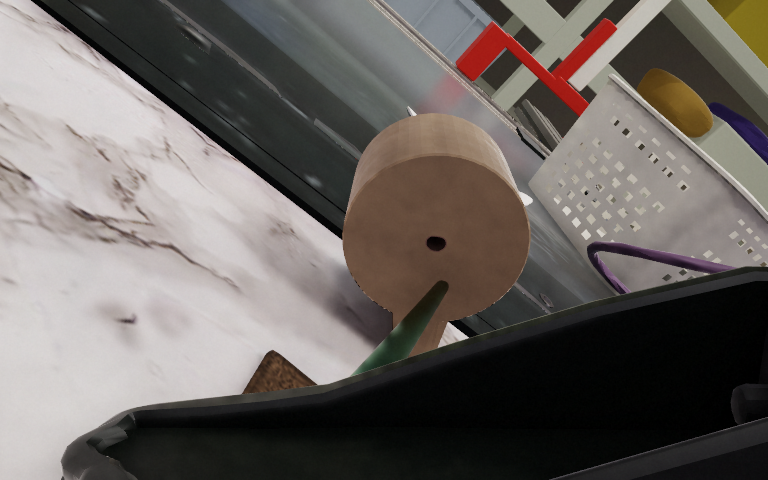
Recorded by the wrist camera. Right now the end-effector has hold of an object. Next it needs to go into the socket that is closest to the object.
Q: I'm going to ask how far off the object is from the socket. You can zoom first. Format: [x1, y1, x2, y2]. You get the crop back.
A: [340, 170, 520, 350]
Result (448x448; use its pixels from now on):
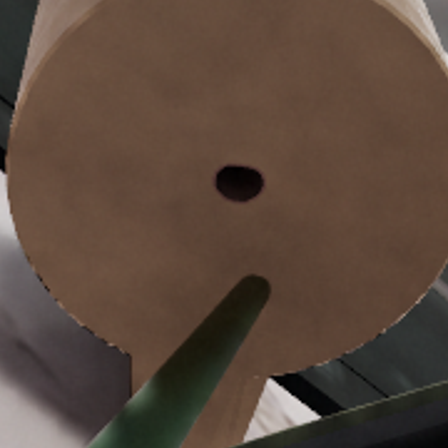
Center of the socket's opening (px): (238, 183)
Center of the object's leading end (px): (258, 283)
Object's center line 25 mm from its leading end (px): (185, 389)
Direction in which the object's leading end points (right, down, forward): [0.31, -0.27, 0.91]
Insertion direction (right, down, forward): [0.04, -0.44, 0.90]
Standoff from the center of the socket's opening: 15.3 mm
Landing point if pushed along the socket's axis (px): (251, 207)
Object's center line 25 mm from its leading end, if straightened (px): (273, 444)
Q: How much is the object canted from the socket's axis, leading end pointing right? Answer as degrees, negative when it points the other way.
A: 15
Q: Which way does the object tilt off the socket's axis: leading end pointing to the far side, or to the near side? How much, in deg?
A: Far side, 11 deg
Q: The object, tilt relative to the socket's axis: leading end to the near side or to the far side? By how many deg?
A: Far side, 11 deg
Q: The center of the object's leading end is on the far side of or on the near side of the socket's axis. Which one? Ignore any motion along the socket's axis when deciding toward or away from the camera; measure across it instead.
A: Far side
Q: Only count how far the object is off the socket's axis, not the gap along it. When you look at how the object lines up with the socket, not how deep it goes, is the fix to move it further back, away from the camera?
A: No
